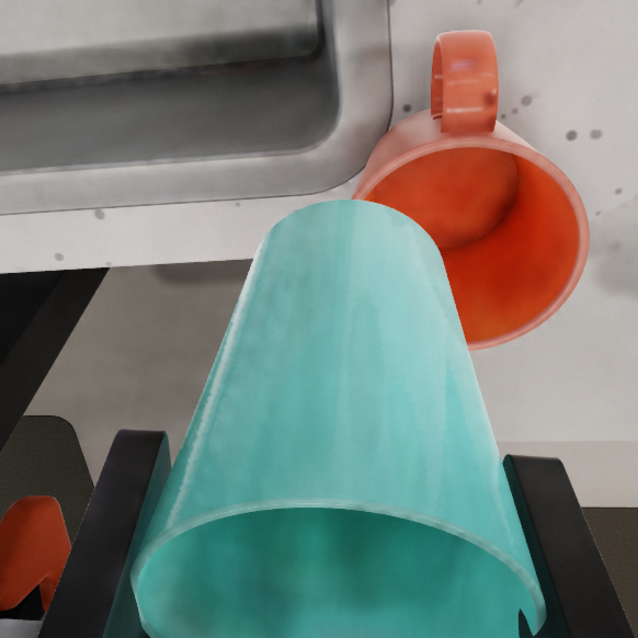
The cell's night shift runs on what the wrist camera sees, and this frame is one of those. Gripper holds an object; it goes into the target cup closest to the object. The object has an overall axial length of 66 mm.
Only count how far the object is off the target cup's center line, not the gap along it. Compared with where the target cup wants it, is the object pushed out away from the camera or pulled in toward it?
Pulled in

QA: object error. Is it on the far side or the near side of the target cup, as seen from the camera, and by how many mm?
Near side, 15 mm

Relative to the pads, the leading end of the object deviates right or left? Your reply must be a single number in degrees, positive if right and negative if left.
2.2

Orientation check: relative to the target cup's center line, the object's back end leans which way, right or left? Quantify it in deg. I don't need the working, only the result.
left, 1.0 degrees

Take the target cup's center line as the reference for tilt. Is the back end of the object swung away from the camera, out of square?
Yes

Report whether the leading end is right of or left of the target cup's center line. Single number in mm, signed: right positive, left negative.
-24
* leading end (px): [347, 277]
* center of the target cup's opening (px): [460, 255]
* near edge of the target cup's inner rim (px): [454, 148]
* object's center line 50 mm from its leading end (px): [338, 506]
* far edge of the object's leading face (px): [359, 345]
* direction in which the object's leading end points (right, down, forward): [0.08, -0.60, 0.80]

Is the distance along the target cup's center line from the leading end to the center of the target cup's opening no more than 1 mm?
no
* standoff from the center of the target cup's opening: 29 mm
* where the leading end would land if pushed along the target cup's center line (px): [350, 210]
